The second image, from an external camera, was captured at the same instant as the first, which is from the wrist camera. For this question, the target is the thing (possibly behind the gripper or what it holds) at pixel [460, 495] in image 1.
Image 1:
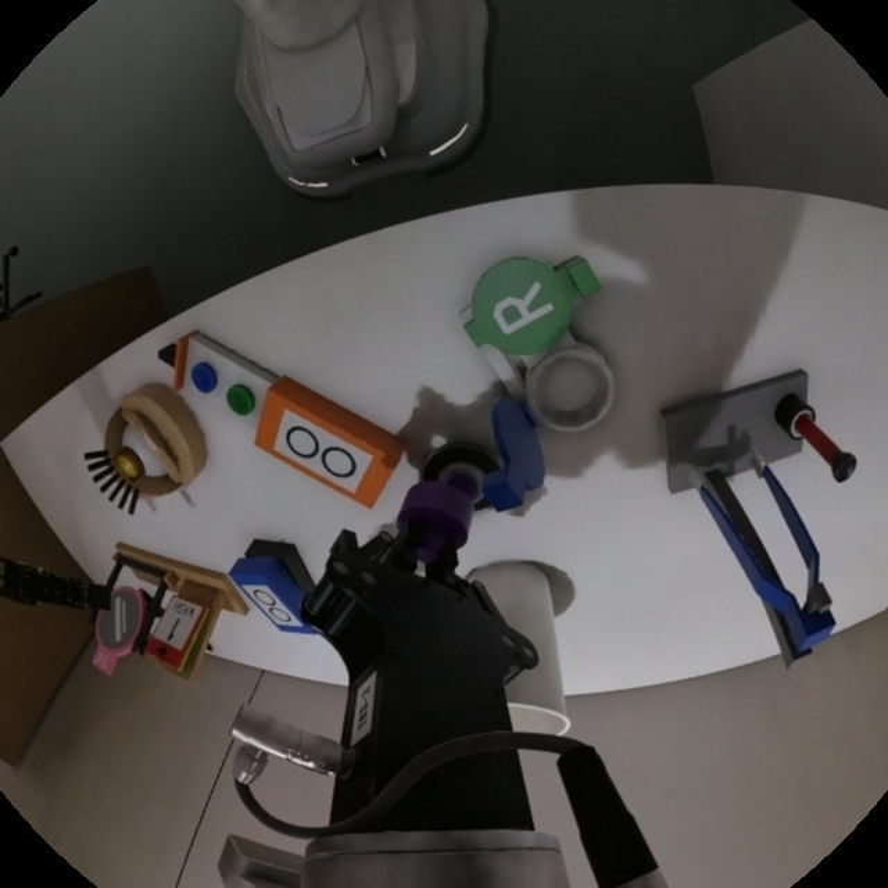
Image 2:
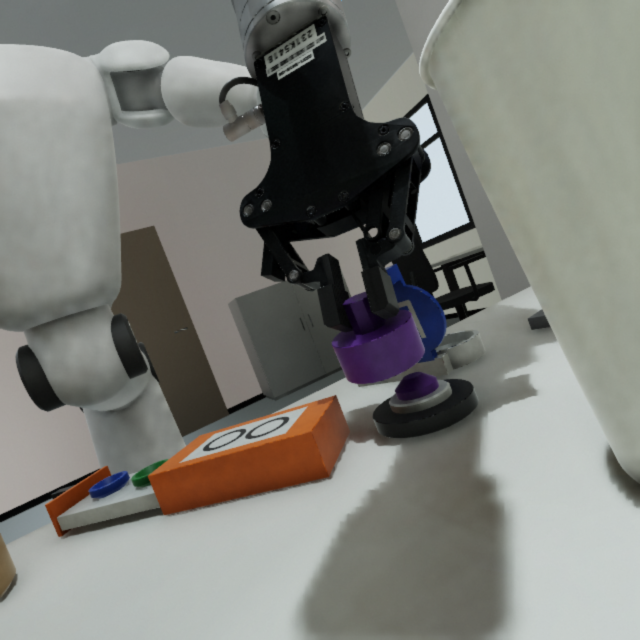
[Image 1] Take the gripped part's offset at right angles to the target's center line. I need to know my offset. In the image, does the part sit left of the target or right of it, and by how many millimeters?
Left of it, 10.0 mm

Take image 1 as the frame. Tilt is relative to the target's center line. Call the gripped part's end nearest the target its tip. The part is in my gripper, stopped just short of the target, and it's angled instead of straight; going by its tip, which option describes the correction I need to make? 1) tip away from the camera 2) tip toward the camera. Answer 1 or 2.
1

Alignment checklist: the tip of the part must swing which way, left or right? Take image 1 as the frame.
left

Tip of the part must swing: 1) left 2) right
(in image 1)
1
